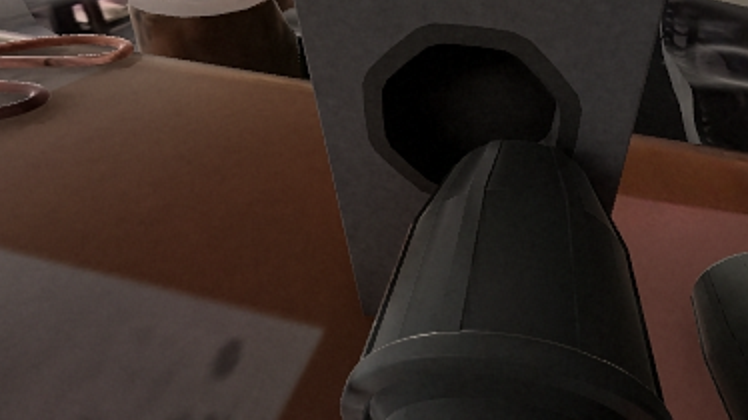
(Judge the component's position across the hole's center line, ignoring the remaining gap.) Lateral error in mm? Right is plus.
14.4 mm
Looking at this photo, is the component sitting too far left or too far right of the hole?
It's sitting too far right.
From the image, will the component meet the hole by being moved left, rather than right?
Yes
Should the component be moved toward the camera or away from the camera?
toward the camera
